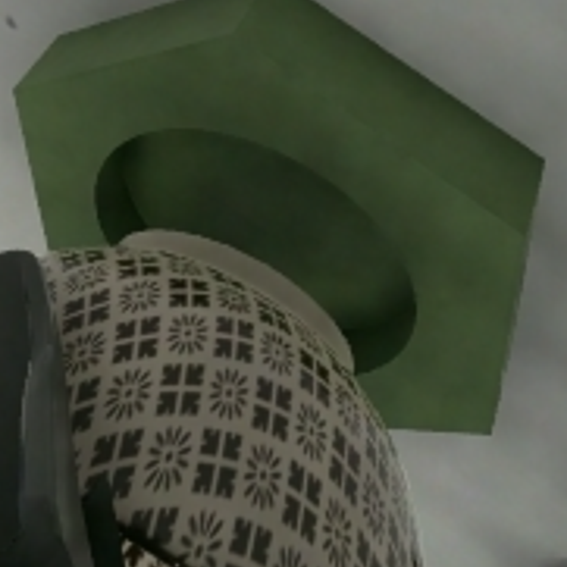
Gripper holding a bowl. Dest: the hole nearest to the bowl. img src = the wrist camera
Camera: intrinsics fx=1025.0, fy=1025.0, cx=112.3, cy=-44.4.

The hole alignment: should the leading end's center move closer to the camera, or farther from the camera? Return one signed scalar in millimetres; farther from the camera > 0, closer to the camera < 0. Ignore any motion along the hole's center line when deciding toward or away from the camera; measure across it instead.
11
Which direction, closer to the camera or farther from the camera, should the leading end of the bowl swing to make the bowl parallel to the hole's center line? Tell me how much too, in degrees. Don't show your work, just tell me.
farther, 6°
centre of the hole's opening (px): [244, 259]
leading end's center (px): [228, 313]
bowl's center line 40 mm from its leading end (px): [141, 498]
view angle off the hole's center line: 55°
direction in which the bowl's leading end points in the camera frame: [0.47, -0.62, 0.63]
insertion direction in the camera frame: [0.46, -0.54, 0.70]
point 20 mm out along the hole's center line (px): [209, 329]
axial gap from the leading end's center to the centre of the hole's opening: 21 mm
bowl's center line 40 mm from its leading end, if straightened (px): [142, 488]
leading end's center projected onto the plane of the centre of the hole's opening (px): [265, 238]
